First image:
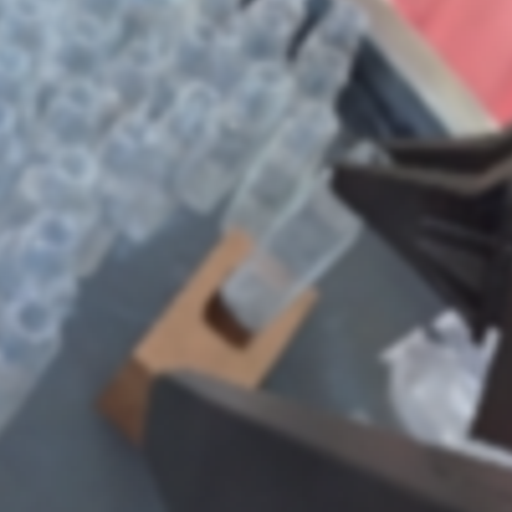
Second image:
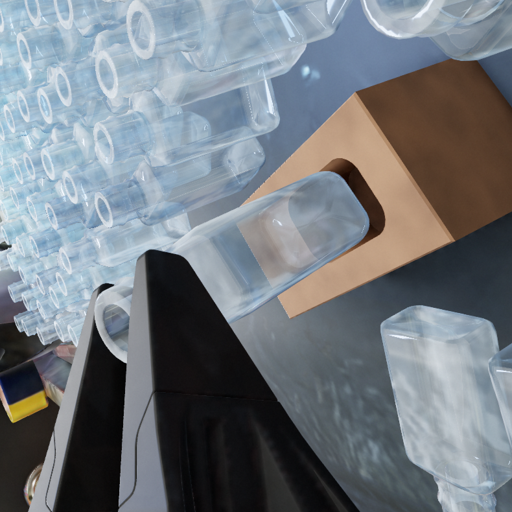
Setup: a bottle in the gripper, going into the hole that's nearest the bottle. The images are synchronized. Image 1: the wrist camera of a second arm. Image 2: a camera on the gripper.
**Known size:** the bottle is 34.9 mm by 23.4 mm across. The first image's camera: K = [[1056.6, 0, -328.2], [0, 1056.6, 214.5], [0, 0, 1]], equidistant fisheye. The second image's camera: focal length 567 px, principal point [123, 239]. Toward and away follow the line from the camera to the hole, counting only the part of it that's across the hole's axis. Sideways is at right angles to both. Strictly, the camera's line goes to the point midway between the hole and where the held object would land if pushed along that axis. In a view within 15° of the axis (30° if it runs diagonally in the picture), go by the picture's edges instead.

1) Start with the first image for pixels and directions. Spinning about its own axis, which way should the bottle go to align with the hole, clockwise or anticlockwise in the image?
It should go anticlockwise.

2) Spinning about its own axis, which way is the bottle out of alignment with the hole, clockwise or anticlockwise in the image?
It's out clockwise.

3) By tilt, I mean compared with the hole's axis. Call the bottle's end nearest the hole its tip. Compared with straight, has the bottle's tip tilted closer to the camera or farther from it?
Closer to the camera.

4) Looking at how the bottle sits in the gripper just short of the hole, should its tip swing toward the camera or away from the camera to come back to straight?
Its tip should swing 16° away from the camera.
